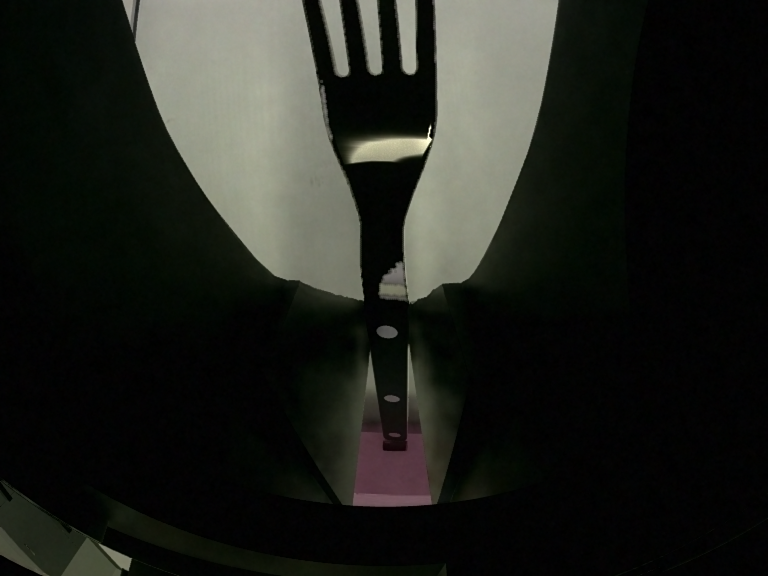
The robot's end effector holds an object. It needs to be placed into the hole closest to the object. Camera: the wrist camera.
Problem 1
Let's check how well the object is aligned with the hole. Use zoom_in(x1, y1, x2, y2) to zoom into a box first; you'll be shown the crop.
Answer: zoom_in(340, 360, 440, 460)
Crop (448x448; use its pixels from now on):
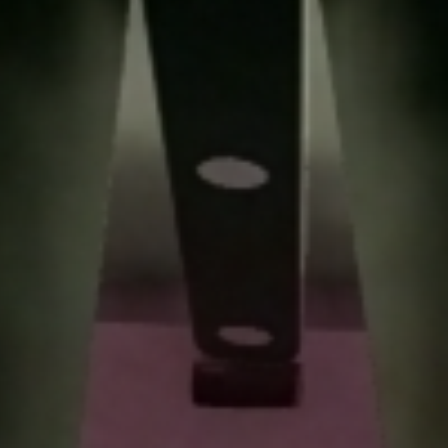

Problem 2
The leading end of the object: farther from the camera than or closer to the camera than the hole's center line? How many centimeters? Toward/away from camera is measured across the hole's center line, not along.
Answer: 0.00 cm

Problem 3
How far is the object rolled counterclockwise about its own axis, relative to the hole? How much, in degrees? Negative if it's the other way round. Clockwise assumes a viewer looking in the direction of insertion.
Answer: -6

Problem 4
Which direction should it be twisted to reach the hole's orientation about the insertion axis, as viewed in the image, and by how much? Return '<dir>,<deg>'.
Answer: counterclockwise,6

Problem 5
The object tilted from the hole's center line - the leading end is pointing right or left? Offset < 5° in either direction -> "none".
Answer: none

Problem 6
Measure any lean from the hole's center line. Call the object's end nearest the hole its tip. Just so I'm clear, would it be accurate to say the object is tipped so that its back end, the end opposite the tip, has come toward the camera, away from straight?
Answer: Yes

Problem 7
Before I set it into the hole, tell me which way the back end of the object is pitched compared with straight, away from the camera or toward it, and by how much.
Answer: Toward the camera by 6°

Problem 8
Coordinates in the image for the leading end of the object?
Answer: (249, 346)

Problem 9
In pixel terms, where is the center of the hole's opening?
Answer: (247, 383)

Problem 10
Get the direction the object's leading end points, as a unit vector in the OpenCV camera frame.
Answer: [0.05, 0.69, 0.73]

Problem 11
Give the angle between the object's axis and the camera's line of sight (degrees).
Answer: 19°

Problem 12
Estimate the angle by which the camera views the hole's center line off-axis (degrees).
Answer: 23°

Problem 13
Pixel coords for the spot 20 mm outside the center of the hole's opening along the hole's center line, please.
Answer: (255, 322)

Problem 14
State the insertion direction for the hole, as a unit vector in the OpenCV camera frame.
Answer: [-0.02, 0.75, 0.66]

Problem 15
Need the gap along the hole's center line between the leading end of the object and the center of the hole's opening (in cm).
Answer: 1.23 cm

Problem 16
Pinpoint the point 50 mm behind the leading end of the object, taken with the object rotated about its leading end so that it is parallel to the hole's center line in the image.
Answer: (275, 144)

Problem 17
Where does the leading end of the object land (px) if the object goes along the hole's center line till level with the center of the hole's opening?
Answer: (244, 383)
